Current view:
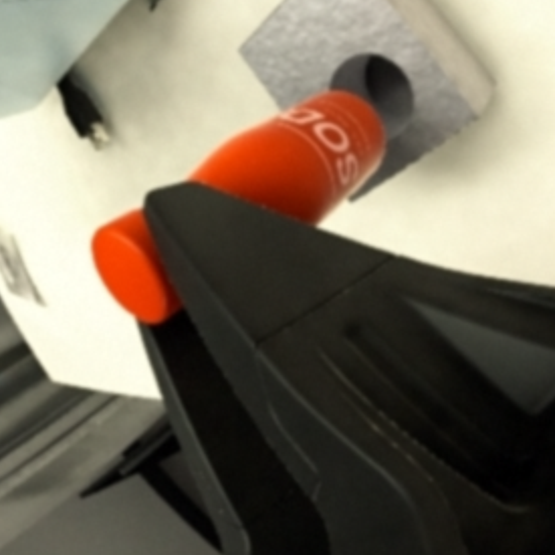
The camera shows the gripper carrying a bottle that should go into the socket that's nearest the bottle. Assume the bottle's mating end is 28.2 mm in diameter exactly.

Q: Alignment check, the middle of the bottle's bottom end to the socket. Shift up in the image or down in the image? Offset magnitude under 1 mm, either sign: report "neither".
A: up

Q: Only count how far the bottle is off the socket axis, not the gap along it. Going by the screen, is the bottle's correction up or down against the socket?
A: The correction is up on the screen.
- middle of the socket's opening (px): (369, 98)
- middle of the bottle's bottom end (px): (343, 136)
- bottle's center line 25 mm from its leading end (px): (300, 166)
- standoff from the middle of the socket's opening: 20 mm
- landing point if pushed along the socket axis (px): (368, 117)
